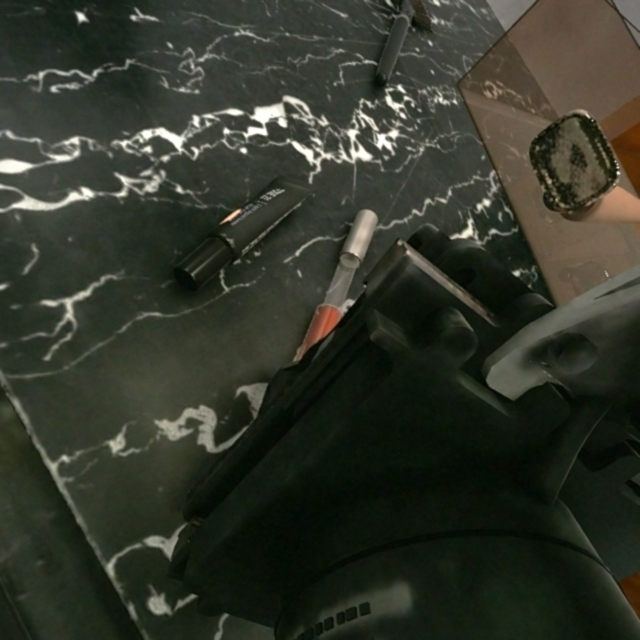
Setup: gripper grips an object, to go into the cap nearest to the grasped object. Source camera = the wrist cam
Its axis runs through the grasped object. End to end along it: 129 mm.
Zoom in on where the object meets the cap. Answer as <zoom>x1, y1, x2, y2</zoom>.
<zoom>290, 220, 390, 320</zoom>
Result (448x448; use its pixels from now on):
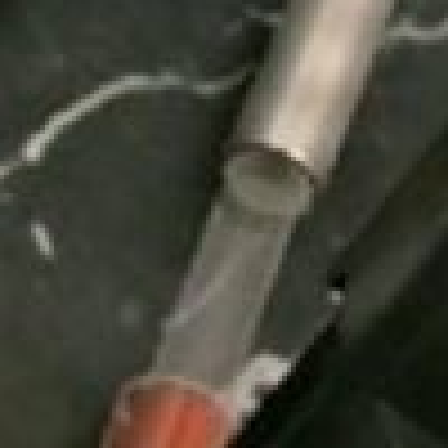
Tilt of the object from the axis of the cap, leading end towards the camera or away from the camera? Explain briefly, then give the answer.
If it were straight, the object would be seen about 49° from end-on
It's seen about 46° from end-on
Its back end leans 49 - 46 = 3° towards the camera, so its leading end points away from the camera
Answer: Away
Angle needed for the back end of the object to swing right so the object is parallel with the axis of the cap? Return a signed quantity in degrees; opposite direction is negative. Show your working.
Leading end at (256, 205)
30 mm back along its center line: (193, 374)
If it were straight, that would be at (185, 378)
The difference has a component of 6.0 px right
At about 8.15 px/mm, that's 6.0 / 8.15 = 0.7 mm
Its back end leans asin(0.7 / 30) = 1° that way, so its leading end points left
Answer: -1
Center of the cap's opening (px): (268, 182)
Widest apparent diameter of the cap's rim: 90 px
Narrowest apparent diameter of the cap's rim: 61 px
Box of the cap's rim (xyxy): [225, 149, 311, 215]
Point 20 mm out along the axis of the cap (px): (222, 294)
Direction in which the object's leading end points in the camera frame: [0.30, -0.77, 0.57]
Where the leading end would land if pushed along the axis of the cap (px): (261, 193)
